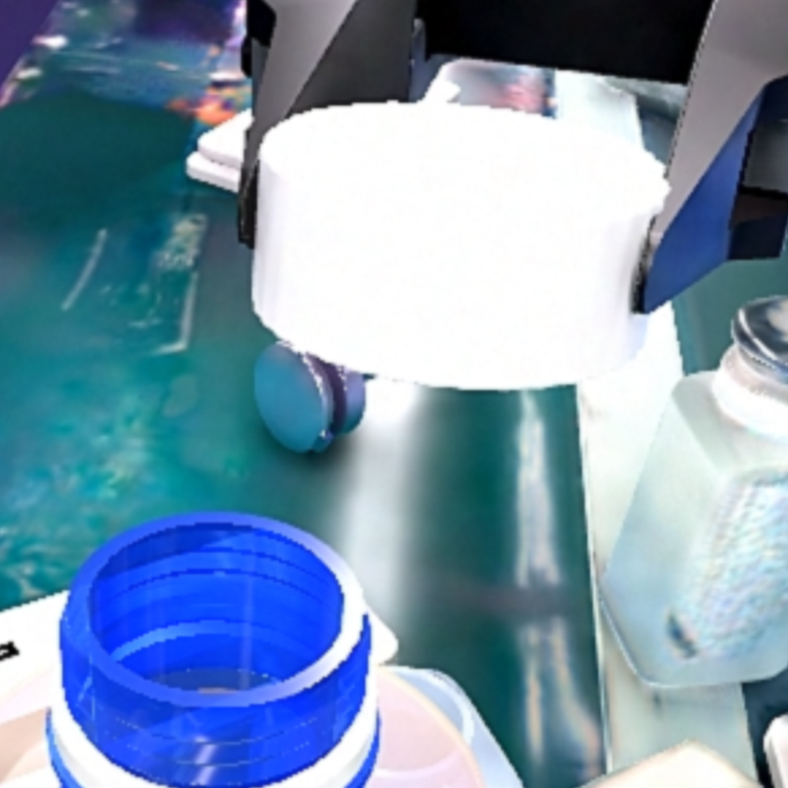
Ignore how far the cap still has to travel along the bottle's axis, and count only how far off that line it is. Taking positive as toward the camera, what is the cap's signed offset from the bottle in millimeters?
-10.2 mm
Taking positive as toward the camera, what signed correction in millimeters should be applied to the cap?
+10.2 mm
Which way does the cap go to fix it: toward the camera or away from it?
Toward the camera, 10.2 mm.
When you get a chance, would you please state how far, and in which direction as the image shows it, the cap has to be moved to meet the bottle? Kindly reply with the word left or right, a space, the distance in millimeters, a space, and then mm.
left 20.1 mm
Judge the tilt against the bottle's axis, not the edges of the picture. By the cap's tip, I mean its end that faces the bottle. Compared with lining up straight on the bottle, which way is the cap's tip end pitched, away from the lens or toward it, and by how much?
Toward the lens, 9°
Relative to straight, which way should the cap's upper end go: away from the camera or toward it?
Its upper end should go toward the camera.
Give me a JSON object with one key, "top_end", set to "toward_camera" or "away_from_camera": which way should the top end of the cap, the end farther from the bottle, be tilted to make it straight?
{"top_end": "toward_camera"}
